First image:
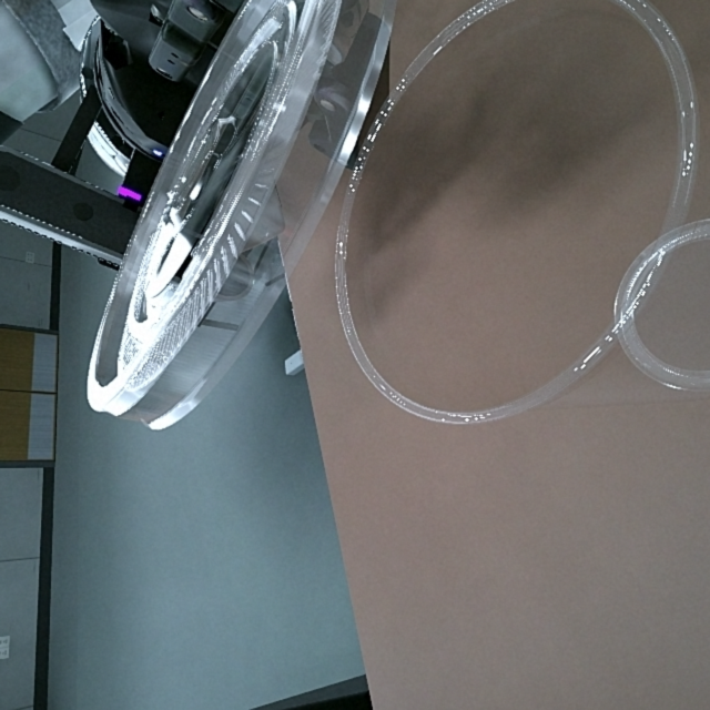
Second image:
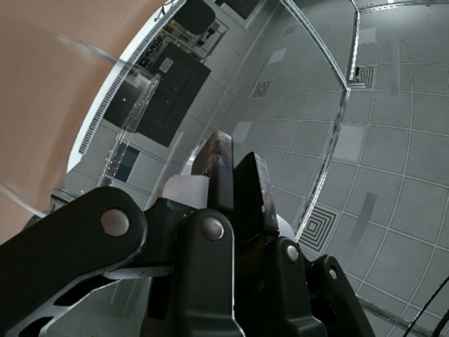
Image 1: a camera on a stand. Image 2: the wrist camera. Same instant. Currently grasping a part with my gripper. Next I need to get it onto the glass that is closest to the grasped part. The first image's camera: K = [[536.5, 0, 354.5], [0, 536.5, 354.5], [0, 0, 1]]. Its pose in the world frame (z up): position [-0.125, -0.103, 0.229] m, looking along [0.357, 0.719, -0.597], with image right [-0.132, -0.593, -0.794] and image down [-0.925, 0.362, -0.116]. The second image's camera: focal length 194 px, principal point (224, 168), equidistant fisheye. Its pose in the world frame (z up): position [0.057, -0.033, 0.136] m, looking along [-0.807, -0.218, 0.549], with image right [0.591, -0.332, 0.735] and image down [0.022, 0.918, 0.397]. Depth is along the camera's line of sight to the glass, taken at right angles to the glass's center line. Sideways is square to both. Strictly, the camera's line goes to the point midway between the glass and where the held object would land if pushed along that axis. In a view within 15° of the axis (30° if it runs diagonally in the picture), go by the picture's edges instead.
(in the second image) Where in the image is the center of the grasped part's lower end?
(171, 216)
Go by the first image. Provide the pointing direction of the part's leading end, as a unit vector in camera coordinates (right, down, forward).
[0.79, 0.35, 0.50]
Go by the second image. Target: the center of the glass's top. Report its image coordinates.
(115, 155)
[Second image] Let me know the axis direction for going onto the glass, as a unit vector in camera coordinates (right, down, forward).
[-0.74, -0.40, -0.55]
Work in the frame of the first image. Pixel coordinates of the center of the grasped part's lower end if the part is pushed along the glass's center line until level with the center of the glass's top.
(398, 244)
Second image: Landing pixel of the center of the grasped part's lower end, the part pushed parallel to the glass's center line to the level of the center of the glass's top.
(102, 190)
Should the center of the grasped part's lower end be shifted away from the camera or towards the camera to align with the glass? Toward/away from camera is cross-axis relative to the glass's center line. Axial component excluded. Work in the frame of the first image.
Towards
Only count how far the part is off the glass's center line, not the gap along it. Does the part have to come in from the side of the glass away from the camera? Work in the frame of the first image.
Yes
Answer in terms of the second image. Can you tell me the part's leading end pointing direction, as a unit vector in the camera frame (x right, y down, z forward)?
[-0.86, -0.38, -0.33]
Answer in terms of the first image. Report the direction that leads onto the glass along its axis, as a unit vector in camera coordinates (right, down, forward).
[0.79, 0.12, 0.60]
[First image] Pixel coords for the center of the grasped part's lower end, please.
(238, 193)
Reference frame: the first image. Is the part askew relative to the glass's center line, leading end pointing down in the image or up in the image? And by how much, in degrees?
Down, 11°
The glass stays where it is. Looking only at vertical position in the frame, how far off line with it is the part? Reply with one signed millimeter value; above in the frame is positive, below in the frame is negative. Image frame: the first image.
-12.9 mm
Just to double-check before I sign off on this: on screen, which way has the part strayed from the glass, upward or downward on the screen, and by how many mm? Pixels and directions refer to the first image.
Downward, 12.9 mm
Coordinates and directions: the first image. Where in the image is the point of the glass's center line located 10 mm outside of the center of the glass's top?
(425, 193)
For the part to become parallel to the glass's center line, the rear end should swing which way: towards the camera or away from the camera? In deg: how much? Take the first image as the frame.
Towards, 10°
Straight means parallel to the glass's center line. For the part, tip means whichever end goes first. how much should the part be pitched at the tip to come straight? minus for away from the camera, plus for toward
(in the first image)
-10°
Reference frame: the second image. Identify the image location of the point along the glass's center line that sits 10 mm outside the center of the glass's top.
(131, 163)
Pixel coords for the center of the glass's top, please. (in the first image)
(456, 206)
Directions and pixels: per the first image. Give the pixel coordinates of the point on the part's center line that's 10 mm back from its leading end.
(193, 167)
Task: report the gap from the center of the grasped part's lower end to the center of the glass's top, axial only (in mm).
44.3 mm
